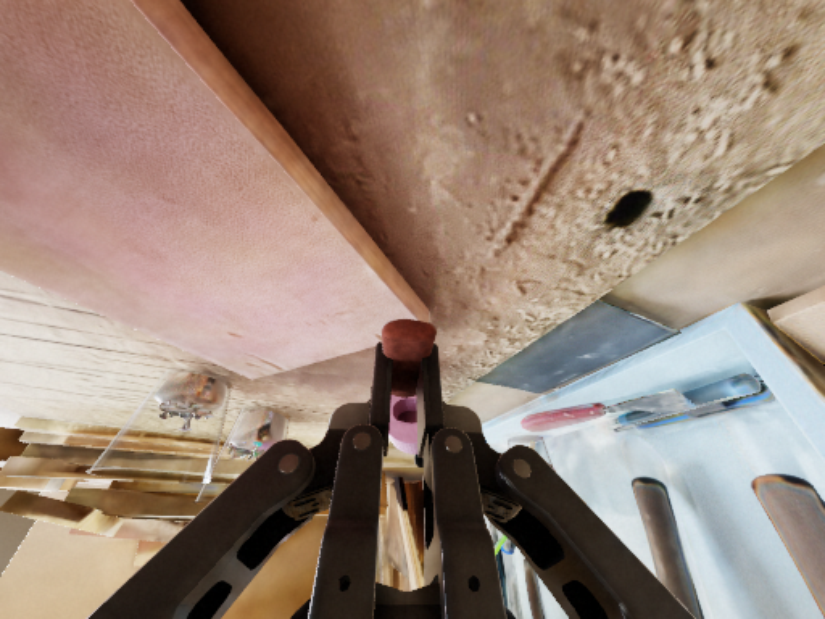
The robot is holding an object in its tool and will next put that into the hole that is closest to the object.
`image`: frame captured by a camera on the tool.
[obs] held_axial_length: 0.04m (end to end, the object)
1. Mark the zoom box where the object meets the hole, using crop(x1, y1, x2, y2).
crop(310, 300, 510, 500)
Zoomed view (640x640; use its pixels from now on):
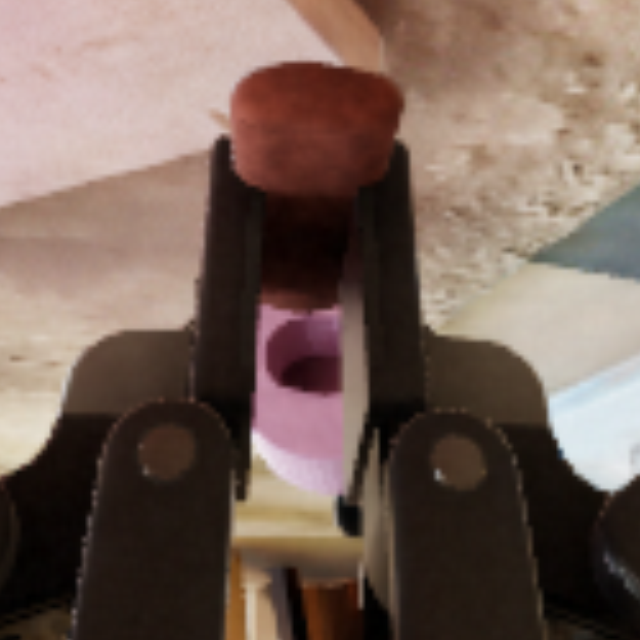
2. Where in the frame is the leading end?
x=298, y=278
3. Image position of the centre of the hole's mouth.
x=323, y=354
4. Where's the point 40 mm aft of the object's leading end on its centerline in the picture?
x=317, y=93
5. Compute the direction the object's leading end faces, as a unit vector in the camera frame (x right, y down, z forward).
[-0.08, 0.70, 0.71]
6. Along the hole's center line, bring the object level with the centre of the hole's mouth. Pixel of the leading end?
x=324, y=397
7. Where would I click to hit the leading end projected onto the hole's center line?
x=297, y=224
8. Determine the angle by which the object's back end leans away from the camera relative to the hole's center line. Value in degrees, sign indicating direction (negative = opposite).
6.0
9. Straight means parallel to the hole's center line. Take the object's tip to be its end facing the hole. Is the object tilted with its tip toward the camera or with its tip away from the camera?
It's tilted 6.0° with its tip toward the camera.
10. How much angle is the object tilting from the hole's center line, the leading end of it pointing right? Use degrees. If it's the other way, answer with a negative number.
-9.6
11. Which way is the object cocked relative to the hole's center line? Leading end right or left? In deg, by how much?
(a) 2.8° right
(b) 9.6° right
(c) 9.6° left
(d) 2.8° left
c
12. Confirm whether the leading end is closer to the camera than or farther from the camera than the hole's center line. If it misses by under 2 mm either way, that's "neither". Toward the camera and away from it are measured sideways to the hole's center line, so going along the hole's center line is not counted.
closer
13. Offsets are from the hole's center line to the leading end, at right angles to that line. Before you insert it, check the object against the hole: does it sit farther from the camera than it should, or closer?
Closer
